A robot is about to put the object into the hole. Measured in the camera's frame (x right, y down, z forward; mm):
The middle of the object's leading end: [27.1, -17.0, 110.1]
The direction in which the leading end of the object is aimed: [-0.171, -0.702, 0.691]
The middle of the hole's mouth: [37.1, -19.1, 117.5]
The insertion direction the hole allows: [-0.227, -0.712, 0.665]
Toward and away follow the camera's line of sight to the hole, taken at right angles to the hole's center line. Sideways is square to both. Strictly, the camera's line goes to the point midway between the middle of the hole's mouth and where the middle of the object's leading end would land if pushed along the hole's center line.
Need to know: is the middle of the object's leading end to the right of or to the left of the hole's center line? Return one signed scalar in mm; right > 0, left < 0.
-6.7
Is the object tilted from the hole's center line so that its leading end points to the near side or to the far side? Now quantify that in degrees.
far side, 3°
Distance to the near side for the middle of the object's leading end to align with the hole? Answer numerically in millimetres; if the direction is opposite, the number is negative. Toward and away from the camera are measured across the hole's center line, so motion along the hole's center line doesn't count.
-9.8
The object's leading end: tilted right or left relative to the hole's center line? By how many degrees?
right, 2°
